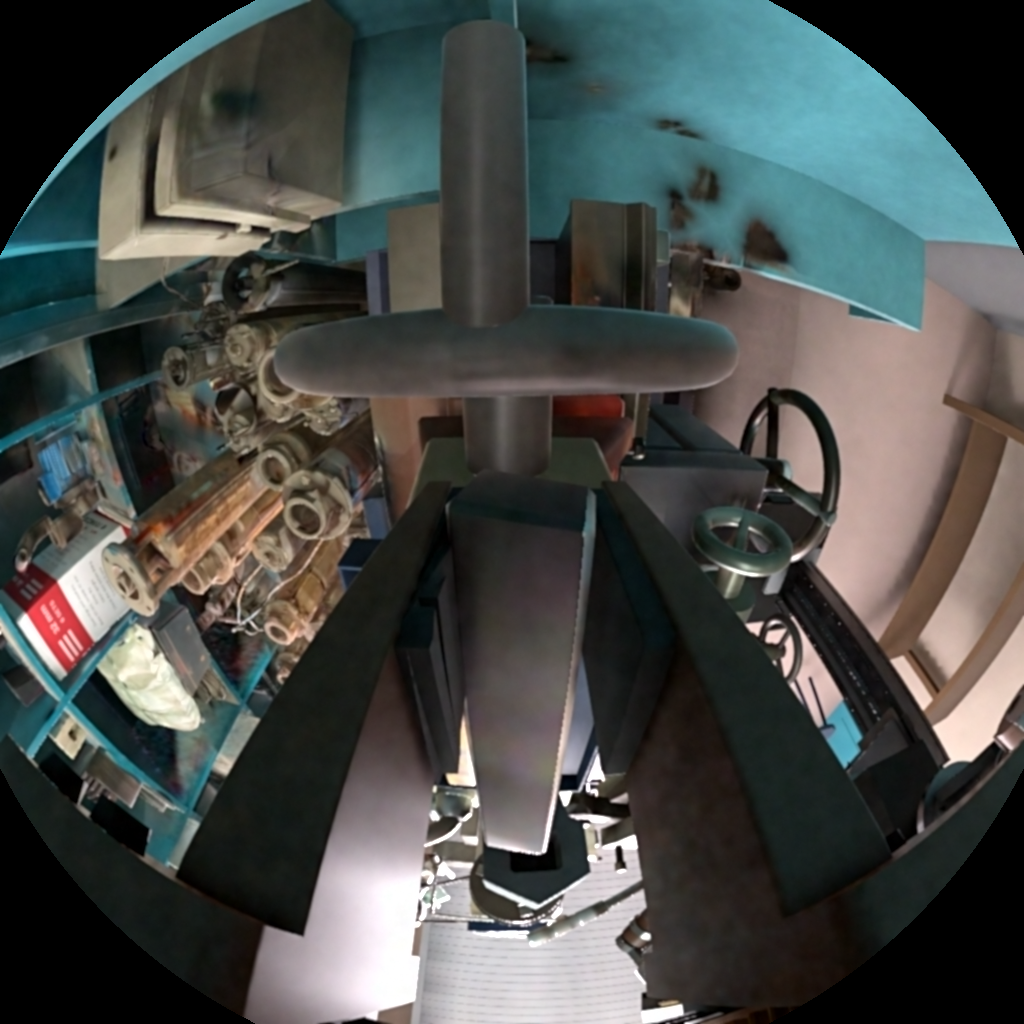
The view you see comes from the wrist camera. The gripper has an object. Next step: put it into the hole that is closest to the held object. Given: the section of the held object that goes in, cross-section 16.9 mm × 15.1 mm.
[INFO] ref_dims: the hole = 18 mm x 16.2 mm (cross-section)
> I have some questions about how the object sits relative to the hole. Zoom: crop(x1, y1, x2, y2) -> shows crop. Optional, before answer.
crop(390, 680, 600, 890)
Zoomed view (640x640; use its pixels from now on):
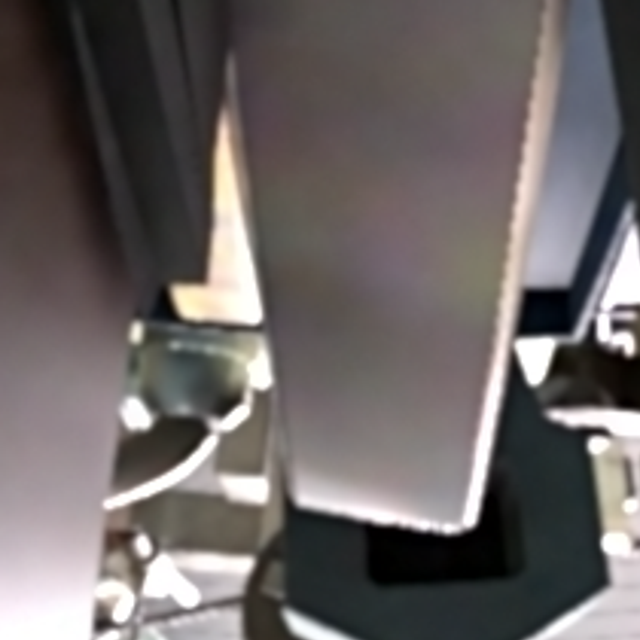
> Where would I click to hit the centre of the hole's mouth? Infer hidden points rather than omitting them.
(443, 521)
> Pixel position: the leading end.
(393, 454)
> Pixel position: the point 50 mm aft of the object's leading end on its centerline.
(408, 161)
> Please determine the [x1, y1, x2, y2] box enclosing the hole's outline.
[362, 455, 528, 587]
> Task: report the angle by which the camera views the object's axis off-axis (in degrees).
22°
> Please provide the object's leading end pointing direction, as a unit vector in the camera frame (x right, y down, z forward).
[-0.01, 0.93, 0.37]
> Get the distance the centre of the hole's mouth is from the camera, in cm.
15.6 cm
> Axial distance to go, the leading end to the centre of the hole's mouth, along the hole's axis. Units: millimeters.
Hard to tell when looking along the axis: probably 25 to 42 mm. A look from the side would settle it.
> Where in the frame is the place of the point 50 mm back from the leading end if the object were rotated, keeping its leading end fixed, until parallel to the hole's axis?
(407, 246)
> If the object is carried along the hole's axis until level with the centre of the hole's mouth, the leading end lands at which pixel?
(388, 522)
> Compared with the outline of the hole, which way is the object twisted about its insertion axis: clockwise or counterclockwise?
It's twisted clockwise.
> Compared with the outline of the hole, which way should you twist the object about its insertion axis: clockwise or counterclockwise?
Twist it counterclockwise.
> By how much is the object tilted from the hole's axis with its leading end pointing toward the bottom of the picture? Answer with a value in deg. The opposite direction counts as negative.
7
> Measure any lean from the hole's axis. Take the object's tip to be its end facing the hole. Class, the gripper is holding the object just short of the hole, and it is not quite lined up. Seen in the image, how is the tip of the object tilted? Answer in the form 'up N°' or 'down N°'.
down 7°
